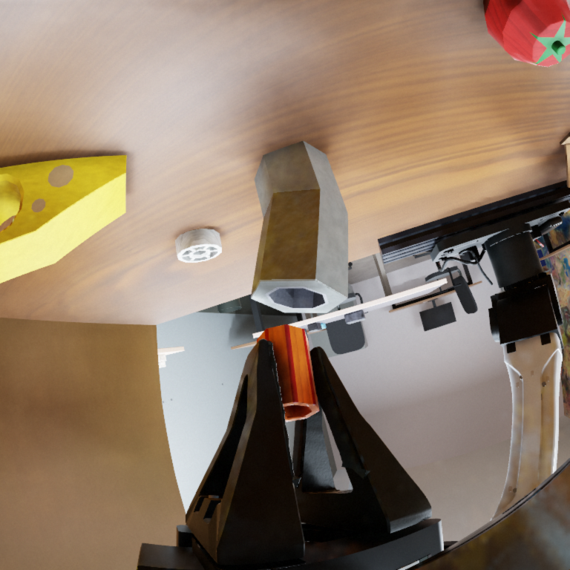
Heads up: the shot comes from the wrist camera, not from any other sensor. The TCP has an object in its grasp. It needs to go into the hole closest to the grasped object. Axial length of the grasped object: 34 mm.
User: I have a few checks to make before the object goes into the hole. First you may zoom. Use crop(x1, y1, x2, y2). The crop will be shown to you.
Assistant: crop(140, 240, 340, 440)
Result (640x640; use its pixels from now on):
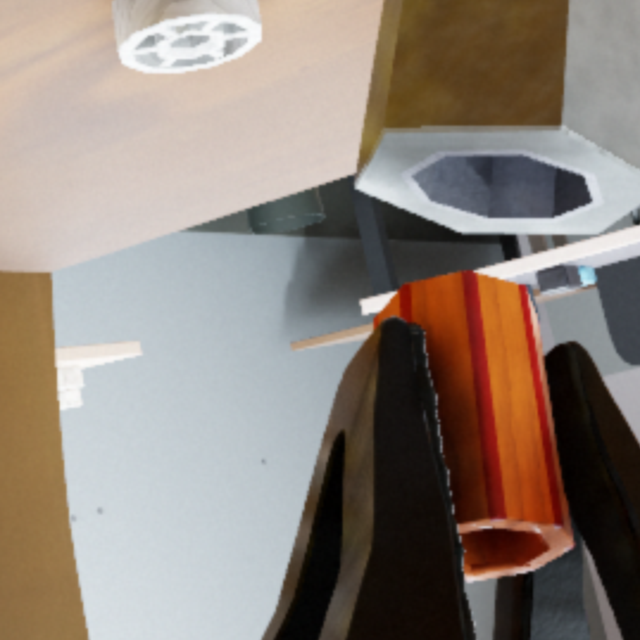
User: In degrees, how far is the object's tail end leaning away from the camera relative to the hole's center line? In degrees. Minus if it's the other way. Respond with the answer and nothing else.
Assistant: -21
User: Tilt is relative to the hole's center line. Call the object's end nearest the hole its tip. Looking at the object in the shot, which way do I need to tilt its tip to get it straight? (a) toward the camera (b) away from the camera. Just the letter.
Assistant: a
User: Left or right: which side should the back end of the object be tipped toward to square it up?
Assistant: Left
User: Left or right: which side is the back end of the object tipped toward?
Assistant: Right
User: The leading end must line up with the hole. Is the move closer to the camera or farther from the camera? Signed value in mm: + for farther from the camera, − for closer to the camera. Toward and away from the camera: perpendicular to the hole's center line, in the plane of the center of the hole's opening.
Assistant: -10.5
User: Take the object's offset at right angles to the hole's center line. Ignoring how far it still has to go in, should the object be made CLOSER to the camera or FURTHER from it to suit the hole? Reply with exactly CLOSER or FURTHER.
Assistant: CLOSER
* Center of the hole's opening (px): (503, 189)
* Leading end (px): (456, 318)
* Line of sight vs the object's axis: 56°
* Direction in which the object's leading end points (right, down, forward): [-0.09, -0.71, 0.70]
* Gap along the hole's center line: 15.4 mm
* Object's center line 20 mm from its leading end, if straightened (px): (441, 463)
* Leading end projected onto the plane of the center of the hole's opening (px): (467, 212)
